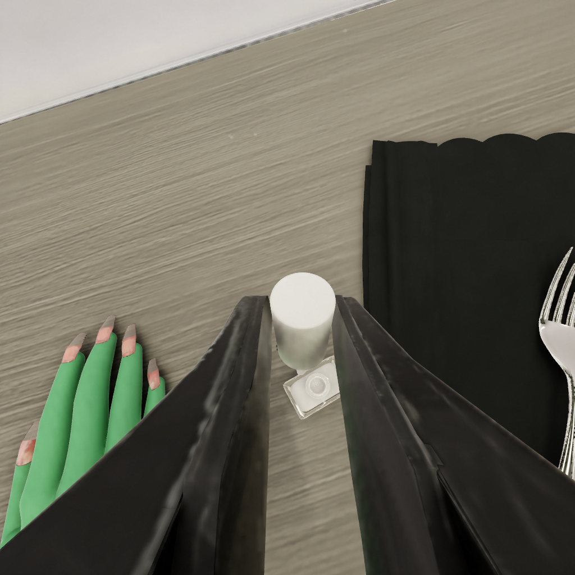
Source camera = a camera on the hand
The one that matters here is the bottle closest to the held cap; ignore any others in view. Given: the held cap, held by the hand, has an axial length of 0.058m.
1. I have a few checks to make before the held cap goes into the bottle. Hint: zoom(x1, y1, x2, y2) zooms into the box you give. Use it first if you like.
zoom(240, 340, 340, 440)
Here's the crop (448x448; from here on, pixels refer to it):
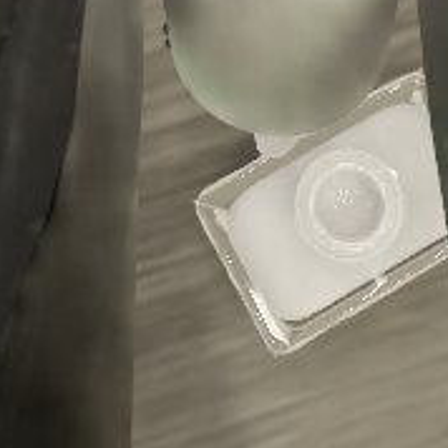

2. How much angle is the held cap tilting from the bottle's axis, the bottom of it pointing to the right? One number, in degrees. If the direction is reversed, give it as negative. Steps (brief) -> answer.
Bottom at (277, 145)
30 mm back along its center line: (279, 14)
If it were straight, that would be at (251, 114)
The difference has a component of 28.1 px to the right
At about 14.44 px/mm, that's 28.1 / 14.44 = 1.9 mm
Its upper end leans asin(1.9 / 30) = 4° that way, so its bottom points to the left
Answer: -4

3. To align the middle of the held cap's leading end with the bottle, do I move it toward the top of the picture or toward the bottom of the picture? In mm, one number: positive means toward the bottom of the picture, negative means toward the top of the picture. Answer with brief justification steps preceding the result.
Bottom at (277, 145), bottle at (348, 204)
Gap along the axis ≈ 26.7 mm
Pushed straight in, it lands at (292, 163)
Its miss has a component of 42.1 px toward the top of the picture
Scale that way ≈ 9.76 px/mm
Offset = 42.1 / 9.76 = 4.3 mm
Answer: 4.3

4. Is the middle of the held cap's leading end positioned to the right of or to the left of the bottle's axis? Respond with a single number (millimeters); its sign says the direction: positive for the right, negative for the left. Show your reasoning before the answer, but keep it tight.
Bottom at (277, 145), bottle at (348, 204)
Gap along the axis ≈ 26.7 mm
Pushed straight in, it lands at (292, 163)
Its miss has a component of 55.3 px to the left
Scale that way ≈ 9.4 px/mm
Offset = 55.3 / 9.4 = 5.9 mm
Answer: -5.9

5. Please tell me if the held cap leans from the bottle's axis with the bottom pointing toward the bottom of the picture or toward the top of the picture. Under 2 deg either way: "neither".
down
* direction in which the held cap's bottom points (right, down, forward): [0.04, 0.55, 0.84]
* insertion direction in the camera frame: [0.10, 0.33, 0.94]
